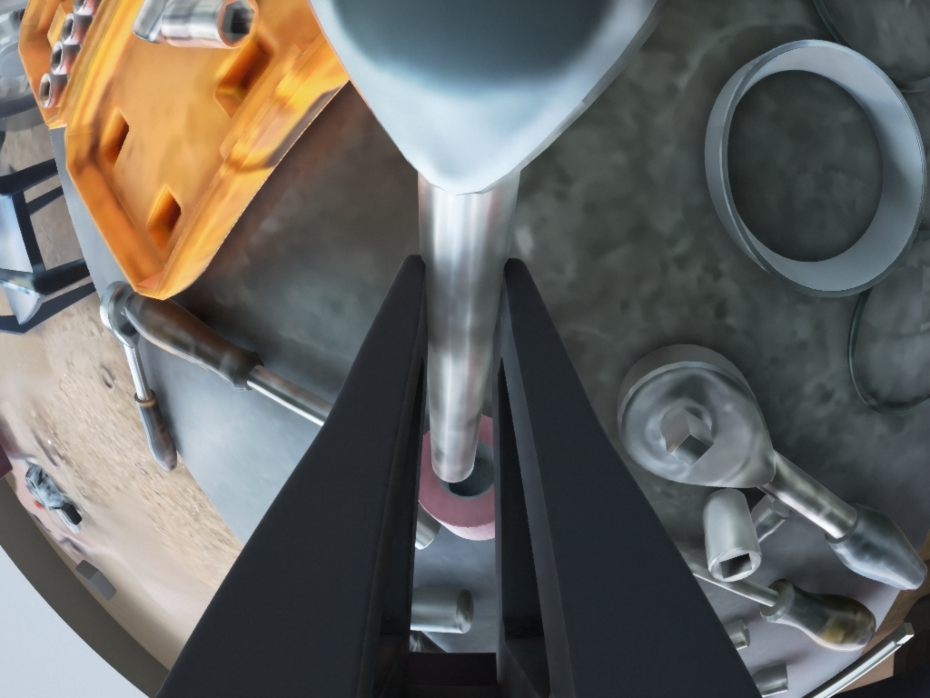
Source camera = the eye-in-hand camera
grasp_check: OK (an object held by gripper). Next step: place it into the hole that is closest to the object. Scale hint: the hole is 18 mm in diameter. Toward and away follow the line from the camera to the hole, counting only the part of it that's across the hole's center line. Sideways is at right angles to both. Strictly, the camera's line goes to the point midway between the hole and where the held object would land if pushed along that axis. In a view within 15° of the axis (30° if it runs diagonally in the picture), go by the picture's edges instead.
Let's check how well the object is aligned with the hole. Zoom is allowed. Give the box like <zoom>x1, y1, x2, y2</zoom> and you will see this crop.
<zoom>370, 390, 510, 530</zoom>
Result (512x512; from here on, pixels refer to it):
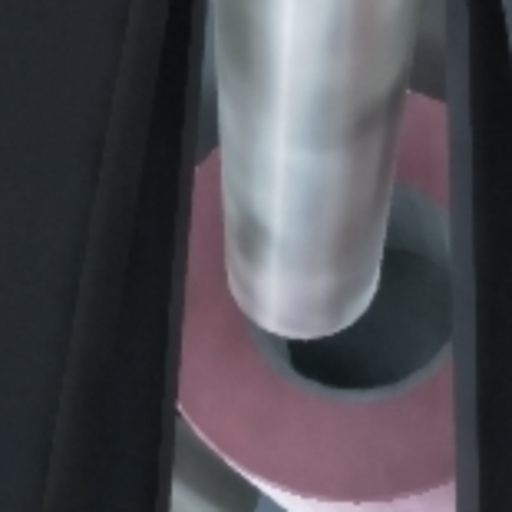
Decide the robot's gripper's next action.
Tilt the object's tail end 12° to the left and 3° nearer to the camera, pivoting on its leading end. Move the object 3.8 mm to the right. Then guide it straight in.
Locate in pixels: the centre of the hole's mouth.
[358, 286]
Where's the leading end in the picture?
[302, 275]
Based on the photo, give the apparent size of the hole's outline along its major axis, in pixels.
212
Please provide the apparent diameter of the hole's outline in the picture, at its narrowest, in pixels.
200
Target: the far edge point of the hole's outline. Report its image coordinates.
[312, 197]
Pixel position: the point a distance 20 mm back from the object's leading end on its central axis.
[308, 167]
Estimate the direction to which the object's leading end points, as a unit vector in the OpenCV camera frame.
[-0.05, 0.62, 0.79]
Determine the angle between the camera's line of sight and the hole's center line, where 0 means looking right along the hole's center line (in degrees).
17
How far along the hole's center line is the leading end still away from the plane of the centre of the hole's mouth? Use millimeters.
3.8 mm
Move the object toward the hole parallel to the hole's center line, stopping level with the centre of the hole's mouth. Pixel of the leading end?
[309, 287]
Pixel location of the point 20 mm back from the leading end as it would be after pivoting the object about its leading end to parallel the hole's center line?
[261, 201]
